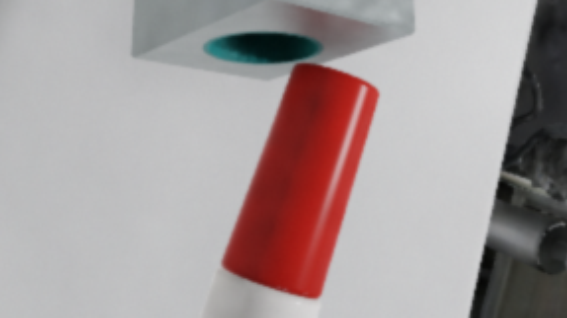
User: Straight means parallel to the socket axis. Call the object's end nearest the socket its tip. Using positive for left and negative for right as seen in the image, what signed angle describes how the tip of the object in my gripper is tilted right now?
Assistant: -19°
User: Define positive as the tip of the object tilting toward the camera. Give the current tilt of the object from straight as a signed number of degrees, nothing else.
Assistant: 4
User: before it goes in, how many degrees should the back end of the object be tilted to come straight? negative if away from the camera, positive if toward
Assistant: +4°
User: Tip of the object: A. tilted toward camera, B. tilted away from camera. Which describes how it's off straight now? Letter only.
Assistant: A
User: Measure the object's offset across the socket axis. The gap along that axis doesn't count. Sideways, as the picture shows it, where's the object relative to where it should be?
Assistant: Too far right
